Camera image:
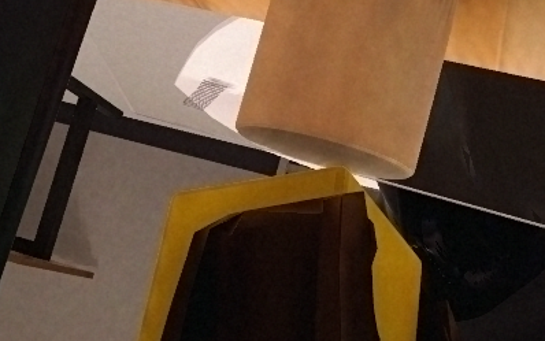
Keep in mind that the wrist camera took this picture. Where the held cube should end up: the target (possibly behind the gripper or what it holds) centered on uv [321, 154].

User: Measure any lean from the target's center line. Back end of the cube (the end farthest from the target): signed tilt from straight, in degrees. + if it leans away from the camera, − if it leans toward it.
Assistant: -24.8°
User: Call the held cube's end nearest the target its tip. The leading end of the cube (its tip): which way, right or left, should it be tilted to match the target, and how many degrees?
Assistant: Right, 6.1°
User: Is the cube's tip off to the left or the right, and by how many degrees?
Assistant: The left, 6.1°
